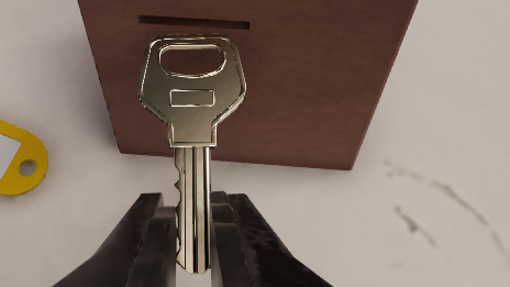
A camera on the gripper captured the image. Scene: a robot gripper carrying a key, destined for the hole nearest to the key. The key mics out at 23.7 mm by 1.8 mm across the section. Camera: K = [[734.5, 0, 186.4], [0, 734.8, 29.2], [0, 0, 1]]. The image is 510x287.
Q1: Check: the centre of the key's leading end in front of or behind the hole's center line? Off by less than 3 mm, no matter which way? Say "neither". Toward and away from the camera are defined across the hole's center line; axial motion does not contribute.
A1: neither
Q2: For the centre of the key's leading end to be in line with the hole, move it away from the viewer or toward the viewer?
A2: toward
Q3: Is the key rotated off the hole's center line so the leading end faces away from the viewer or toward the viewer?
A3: toward
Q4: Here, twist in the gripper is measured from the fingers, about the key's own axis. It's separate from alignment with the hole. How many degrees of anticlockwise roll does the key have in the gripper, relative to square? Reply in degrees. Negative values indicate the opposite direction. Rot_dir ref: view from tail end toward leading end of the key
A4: 0
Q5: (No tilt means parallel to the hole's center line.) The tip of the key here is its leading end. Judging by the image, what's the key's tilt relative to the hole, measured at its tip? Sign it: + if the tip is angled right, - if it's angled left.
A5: -6°
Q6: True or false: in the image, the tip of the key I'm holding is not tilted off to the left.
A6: False
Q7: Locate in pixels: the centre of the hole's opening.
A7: (193, 22)
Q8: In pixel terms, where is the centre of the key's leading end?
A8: (191, 35)
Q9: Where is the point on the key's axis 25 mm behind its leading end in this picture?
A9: (192, 144)
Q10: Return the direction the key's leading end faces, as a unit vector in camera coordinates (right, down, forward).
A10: [-0.01, -0.92, 0.39]
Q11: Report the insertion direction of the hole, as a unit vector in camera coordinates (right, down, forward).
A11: [0.10, -0.84, 0.54]
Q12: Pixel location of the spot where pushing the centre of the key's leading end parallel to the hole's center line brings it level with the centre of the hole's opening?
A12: (192, 26)
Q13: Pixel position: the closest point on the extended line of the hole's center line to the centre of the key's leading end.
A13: (192, 31)
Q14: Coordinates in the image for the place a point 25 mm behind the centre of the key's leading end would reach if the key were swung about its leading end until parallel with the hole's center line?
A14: (179, 137)
